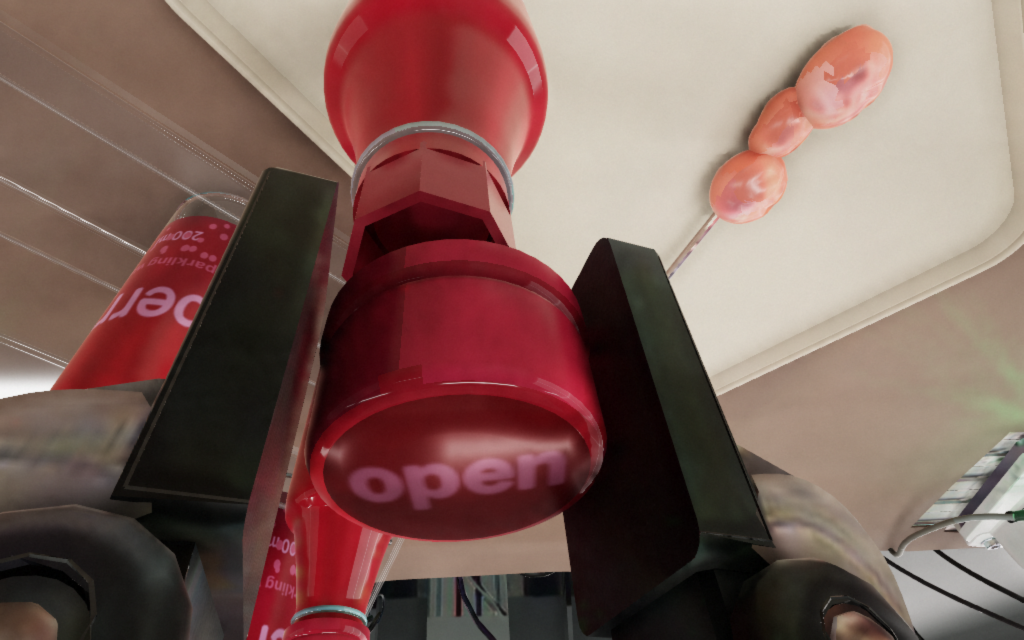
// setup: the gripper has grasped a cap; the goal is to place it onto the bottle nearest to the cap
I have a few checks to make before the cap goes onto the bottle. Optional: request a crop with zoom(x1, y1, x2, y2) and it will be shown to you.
zoom(220, 60, 720, 560)
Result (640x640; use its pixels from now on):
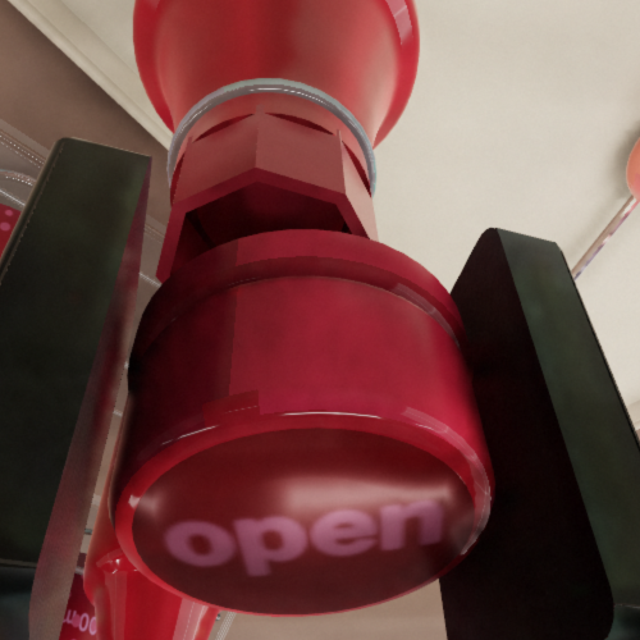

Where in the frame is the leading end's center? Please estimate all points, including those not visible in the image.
(304, 364)

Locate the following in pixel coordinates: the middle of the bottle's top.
(269, 268)

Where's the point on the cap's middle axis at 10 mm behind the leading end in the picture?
(306, 453)

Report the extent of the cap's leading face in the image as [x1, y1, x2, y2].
[135, 228, 465, 463]

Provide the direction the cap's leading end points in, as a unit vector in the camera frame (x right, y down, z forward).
[-0.09, -0.68, 0.73]

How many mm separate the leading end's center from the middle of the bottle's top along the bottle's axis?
16.3 mm

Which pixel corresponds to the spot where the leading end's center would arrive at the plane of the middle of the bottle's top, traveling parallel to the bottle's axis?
(302, 257)

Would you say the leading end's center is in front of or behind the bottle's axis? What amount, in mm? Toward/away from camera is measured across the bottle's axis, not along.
1.5 mm in front

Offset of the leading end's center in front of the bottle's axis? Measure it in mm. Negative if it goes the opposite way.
+1.5
